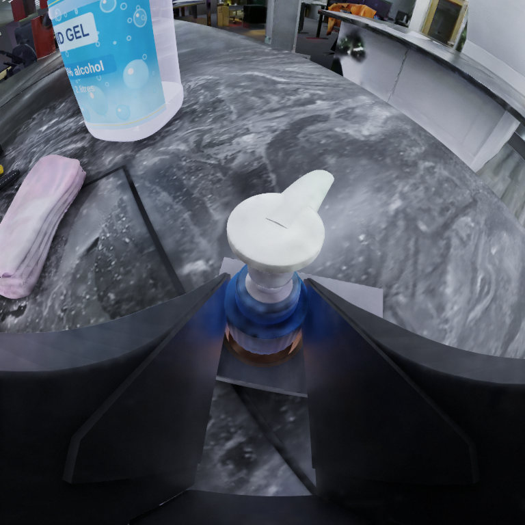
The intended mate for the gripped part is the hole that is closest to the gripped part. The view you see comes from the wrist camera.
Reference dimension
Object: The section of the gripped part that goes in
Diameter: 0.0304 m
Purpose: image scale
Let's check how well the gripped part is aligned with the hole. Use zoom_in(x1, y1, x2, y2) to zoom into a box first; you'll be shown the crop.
zoom_in(120, 170, 340, 390)
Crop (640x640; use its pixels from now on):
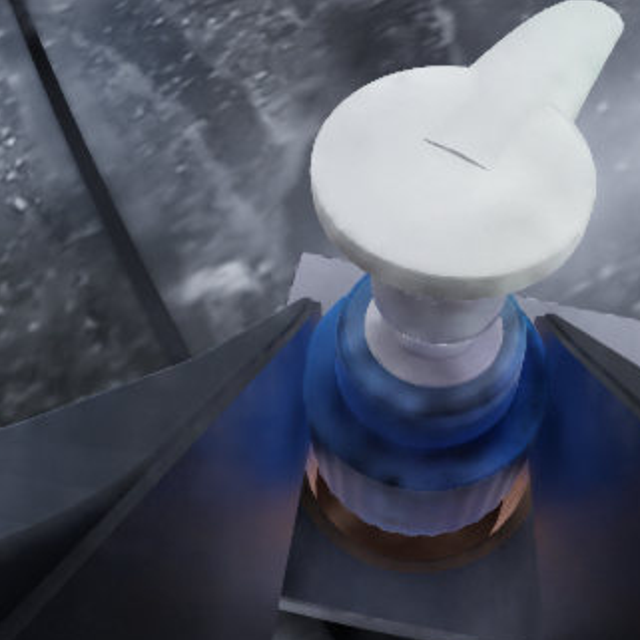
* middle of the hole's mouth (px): (419, 446)
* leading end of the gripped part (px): (420, 436)
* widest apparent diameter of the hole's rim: 228 px
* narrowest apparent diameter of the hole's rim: 215 px
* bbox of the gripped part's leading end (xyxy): [313, 344, 525, 537]
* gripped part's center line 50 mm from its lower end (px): (449, 213)
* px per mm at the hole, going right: 6.8
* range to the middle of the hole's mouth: 11.4 cm
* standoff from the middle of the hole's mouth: 5 mm
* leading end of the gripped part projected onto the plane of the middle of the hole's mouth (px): (418, 445)
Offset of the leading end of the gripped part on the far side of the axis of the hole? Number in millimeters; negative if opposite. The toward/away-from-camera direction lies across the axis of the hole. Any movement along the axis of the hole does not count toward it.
0
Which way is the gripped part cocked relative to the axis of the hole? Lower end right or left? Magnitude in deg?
right, 2.0°
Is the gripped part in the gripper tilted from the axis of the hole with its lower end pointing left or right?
right
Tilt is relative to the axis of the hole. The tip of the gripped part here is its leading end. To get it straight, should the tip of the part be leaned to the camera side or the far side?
Lean it 5.7° to the far side.
